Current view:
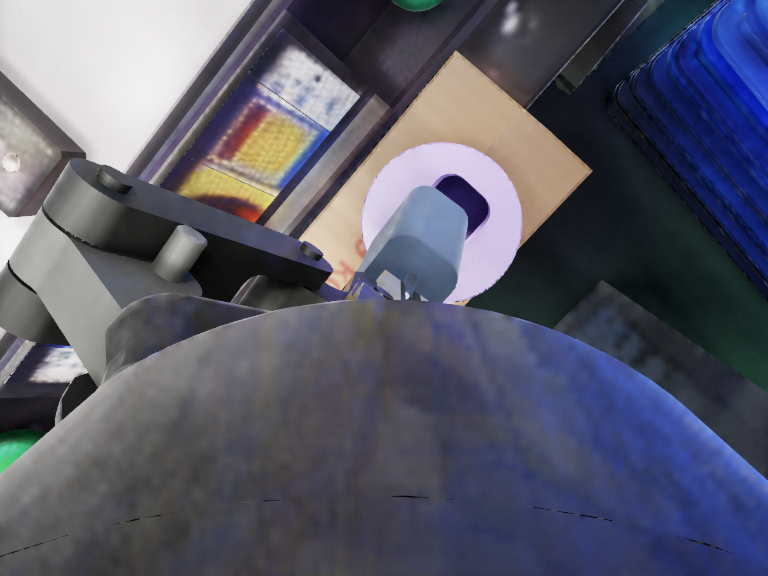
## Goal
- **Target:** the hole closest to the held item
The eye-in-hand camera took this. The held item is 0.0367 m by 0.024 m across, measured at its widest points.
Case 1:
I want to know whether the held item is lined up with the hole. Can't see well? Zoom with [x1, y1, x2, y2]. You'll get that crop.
[320, 150, 530, 360]
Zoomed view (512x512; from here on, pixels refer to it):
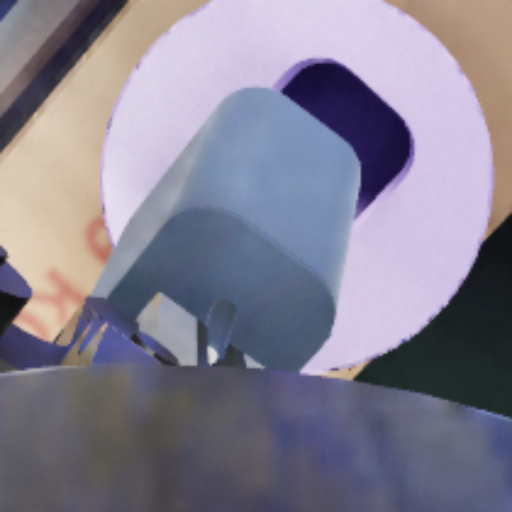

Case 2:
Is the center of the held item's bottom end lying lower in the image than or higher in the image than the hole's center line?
Lower

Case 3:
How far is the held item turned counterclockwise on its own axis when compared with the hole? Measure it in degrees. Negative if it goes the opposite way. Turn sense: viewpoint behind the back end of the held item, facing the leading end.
4

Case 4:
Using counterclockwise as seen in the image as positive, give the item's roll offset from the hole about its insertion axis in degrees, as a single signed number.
4

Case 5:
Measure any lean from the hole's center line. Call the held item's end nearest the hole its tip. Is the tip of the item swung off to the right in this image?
Yes.

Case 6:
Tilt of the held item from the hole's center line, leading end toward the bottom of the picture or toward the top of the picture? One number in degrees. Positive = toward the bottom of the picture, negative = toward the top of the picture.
-18

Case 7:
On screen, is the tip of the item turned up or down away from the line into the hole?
up

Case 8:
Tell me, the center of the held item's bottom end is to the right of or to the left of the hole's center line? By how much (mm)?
Left, 6.8 mm

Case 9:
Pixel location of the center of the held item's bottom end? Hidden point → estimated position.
(239, 206)

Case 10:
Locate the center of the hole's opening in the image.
(293, 181)

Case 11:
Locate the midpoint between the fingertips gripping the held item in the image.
(161, 416)

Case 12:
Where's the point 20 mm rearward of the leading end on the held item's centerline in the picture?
(220, 261)

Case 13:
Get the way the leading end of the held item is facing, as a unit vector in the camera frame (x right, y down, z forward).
[0.18, -0.45, 0.88]

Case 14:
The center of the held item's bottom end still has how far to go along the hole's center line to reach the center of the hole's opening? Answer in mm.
Hard to tell from nearly end-on: probably 8 to 35 mm. A side view would help.

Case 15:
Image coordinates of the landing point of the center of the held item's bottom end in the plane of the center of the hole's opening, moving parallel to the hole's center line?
(250, 199)
